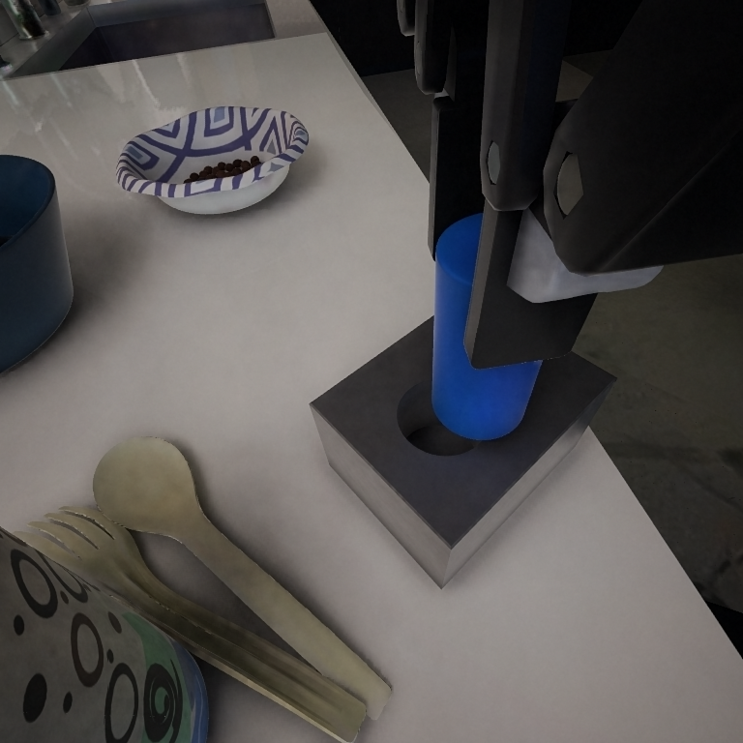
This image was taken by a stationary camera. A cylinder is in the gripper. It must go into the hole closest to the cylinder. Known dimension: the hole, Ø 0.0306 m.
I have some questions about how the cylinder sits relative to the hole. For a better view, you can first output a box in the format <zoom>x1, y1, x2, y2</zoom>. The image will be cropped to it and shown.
<zoom>290, 300, 570, 580</zoom>
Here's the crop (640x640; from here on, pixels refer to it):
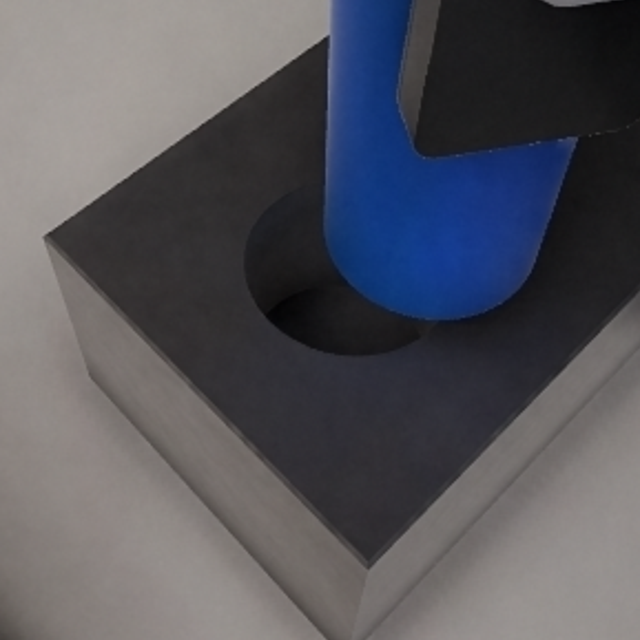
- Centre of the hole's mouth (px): [348, 262]
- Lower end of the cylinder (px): [428, 230]
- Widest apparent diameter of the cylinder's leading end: 214 px
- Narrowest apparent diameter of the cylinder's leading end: 168 px
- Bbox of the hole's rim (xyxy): [243, 179, 455, 356]
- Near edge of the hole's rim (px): [331, 354]
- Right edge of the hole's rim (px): [456, 280]
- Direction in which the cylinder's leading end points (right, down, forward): [0.10, 0.63, 0.77]
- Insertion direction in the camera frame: [0.07, 0.63, 0.77]
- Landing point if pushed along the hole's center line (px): [425, 244]
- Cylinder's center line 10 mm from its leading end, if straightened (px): [437, 188]

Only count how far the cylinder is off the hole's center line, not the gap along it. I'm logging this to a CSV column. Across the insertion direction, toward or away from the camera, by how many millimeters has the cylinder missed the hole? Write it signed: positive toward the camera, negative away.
-5.3

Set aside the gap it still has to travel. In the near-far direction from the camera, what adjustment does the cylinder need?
Move it nearer the camera.

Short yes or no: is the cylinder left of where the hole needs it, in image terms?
No

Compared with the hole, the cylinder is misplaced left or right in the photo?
Right

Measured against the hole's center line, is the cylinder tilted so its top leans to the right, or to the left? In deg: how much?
1° left
